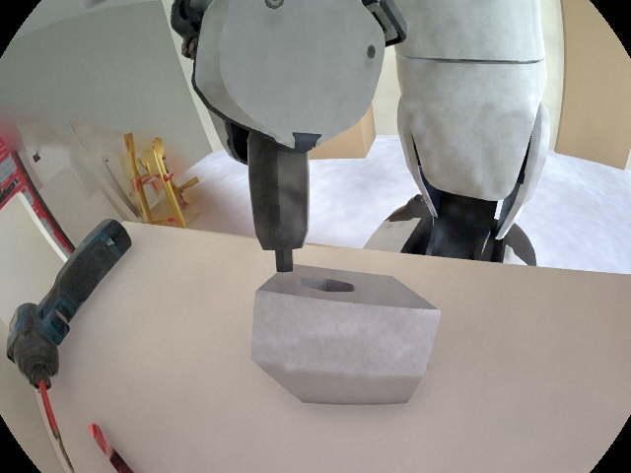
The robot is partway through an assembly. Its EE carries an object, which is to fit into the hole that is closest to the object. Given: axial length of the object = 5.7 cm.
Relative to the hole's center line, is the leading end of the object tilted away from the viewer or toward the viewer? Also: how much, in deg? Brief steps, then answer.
If it were straight, the object would be seen about 80° from end-on
It's seen about 78° from end-on
Its rear end leans 80 - 78 = 2° toward the viewer, so its leading end points away from the viewer
So: 2° away
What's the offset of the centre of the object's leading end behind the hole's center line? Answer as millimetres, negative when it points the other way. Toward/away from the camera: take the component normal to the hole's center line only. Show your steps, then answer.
Leading end at (285, 270), hole at (327, 284)
Gap along the axis ≈ 3.5 mm
Pushed straight in, it lands at (284, 281)
Its miss has a component of 2.7 px toward the viewer
Scale that way ≈ 0.7 px/mm
Offset = 2.7 / 0.7 = 3.9 mm
So: -3.9
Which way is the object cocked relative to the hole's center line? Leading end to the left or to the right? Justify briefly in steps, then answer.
Leading end at (285, 270)
30 mm back along its center line: (279, 171)
If it were straight, that would be at (297, 172)
The difference has a component of 17.4 px to the left
At about 3.27 px/mm, that's 17.4 / 3.27 = 5.3 mm
Its rear end leans asin(5.3 / 30) = 10° that way, so its leading end points to the right
So: Right
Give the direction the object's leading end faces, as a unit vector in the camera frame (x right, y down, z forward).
[0.05, 1.00, 0.07]
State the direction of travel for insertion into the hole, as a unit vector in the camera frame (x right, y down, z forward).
[-0.13, 0.99, 0.03]
